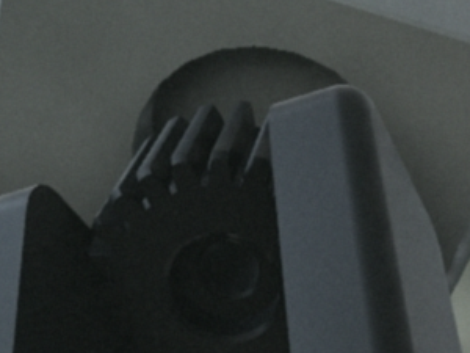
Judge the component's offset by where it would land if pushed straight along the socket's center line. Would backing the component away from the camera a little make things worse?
Yes
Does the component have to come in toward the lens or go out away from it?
in
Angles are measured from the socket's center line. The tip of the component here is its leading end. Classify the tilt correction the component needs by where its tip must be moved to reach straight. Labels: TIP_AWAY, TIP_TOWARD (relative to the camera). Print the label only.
TIP_TOWARD
